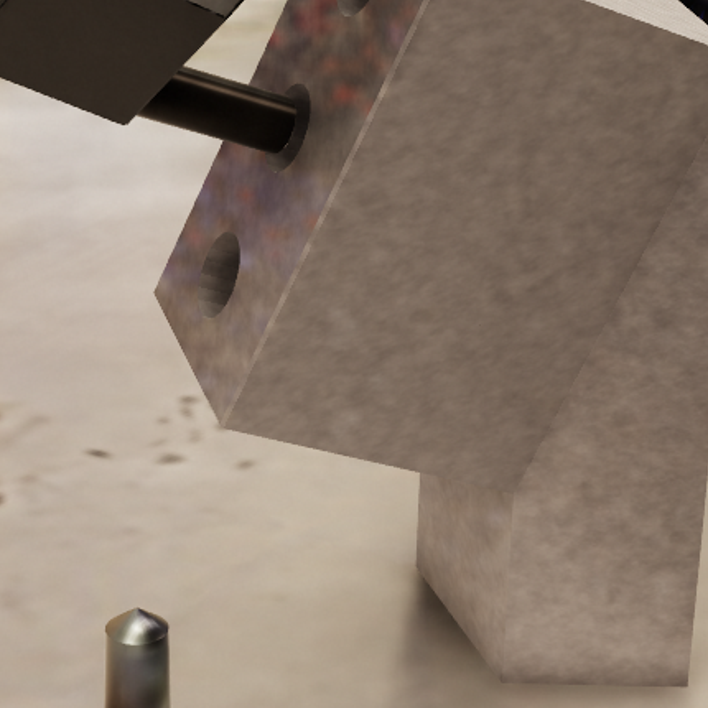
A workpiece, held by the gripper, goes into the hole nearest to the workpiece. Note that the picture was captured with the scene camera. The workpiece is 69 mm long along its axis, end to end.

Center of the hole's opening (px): [287, 127]
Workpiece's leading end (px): [282, 125]
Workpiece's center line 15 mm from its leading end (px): [192, 100]
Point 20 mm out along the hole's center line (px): [162, 89]

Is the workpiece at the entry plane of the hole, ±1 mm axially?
Yes
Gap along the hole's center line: 0.8 mm
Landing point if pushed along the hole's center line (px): [287, 127]
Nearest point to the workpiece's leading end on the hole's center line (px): [282, 126]

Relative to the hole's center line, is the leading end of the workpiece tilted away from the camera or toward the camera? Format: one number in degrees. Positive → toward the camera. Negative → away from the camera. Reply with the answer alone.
-4.2

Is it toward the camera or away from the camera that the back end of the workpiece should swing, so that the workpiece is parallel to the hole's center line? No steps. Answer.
Away

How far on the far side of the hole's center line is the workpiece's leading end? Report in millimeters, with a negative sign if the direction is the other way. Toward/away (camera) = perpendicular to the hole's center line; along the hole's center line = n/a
0.1

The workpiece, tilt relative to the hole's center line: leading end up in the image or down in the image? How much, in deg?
0.8° up

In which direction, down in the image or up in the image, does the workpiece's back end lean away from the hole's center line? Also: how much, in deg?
0.8° down
